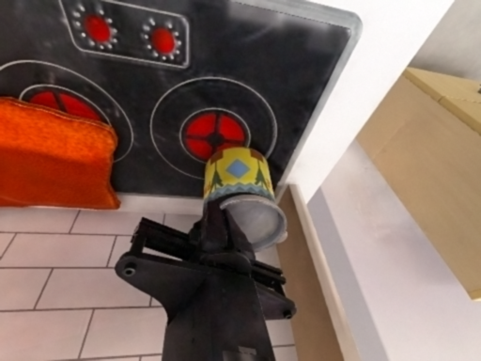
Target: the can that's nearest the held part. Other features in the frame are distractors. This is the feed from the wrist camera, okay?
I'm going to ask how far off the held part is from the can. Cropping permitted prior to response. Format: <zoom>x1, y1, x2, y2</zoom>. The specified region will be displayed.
<zoom>160, 130, 310, 280</zoom>
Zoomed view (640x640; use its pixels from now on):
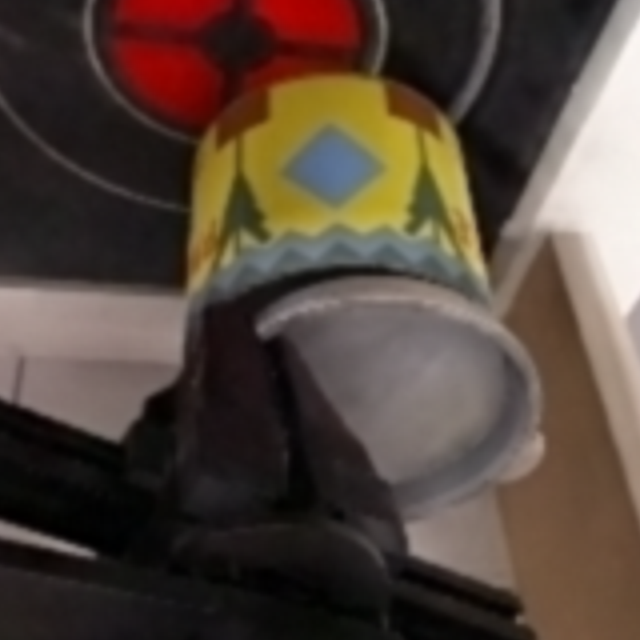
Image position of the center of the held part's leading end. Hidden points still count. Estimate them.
[367, 387]
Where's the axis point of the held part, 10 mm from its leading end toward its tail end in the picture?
[371, 426]
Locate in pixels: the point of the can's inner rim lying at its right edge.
[487, 346]
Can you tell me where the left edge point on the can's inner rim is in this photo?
[195, 370]
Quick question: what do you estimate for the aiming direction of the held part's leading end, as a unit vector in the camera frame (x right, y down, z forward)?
[-0.05, -0.59, 0.80]
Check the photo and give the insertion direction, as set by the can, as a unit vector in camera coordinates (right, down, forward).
[-0.06, -0.75, 0.66]
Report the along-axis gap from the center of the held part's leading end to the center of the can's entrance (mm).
6.6 mm
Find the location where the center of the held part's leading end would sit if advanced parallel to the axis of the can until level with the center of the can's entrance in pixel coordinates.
[364, 358]
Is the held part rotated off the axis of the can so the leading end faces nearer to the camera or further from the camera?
further
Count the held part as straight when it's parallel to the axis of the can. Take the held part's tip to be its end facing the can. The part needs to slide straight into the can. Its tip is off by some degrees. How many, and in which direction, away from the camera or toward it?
12 degrees, away from the camera.
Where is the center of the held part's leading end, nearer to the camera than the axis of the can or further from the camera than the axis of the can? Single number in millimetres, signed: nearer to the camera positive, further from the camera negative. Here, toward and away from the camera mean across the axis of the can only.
-0.7
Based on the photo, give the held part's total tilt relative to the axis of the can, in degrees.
12°
